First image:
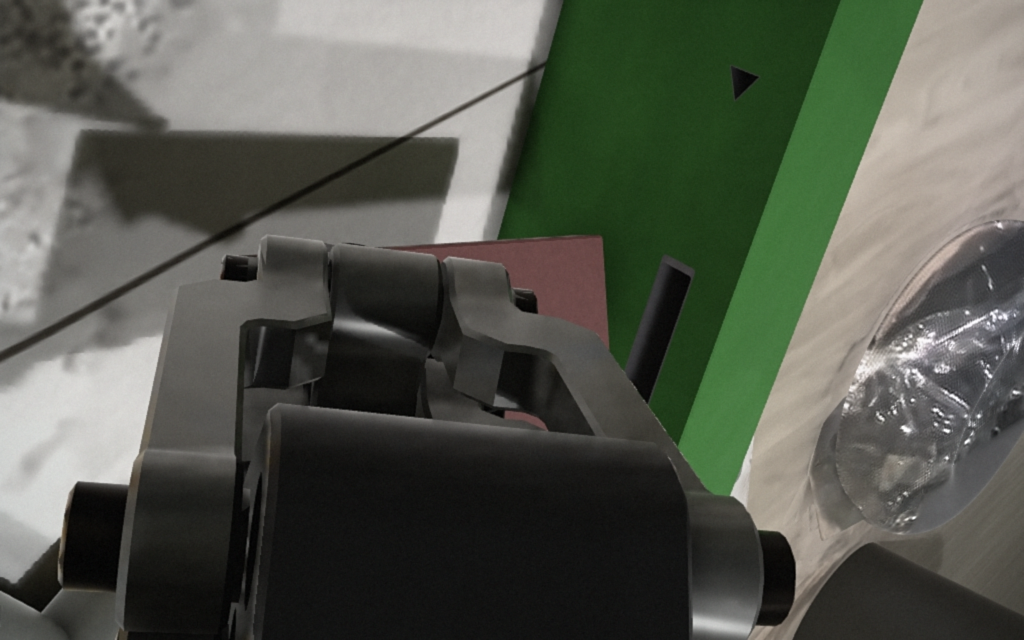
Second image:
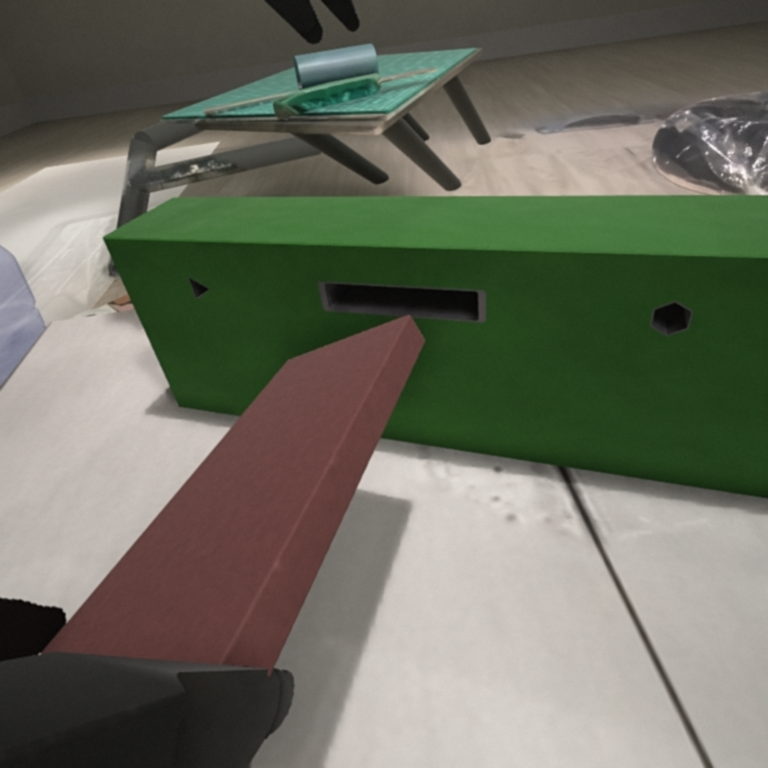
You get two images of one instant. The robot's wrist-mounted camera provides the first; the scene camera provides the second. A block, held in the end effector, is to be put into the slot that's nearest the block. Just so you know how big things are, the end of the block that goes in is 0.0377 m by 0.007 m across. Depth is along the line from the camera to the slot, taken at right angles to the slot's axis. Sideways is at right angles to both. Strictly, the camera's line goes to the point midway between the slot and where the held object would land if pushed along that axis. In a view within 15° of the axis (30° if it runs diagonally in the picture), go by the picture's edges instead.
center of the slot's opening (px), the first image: x=648, y=352
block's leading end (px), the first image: x=595, y=325
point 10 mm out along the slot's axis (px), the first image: x=619, y=359
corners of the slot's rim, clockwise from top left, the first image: x=662, y=261, x=691, y=277, x=634, y=440, x=607, y=423
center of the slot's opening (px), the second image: x=398, y=301
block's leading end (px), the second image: x=352, y=350
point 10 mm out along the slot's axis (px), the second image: x=385, y=322
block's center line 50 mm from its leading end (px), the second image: x=234, y=524
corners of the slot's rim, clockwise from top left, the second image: x=323, y=282, x=478, y=291, x=478, y=320, x=329, y=309
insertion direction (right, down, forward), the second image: [0.33, -0.60, 0.73]
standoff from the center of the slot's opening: 15.8 mm
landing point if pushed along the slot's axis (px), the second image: x=376, y=314
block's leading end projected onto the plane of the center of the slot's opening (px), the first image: x=642, y=316

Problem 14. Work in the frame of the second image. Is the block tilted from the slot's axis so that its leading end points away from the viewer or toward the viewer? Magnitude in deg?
0°

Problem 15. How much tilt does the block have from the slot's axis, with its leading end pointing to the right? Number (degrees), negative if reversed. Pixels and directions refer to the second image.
0

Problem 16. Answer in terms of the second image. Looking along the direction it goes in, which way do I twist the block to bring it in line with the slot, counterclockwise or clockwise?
Twist it 25° clockwise.

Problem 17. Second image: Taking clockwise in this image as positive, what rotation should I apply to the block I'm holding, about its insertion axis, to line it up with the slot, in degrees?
+25°

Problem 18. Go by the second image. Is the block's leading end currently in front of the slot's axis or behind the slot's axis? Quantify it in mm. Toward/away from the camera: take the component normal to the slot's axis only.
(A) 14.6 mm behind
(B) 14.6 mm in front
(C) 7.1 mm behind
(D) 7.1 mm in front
C

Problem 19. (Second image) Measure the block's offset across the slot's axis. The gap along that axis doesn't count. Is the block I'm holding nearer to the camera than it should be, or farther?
It's farther than it should be.

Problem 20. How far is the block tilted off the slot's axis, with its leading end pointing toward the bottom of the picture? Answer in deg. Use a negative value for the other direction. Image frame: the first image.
0
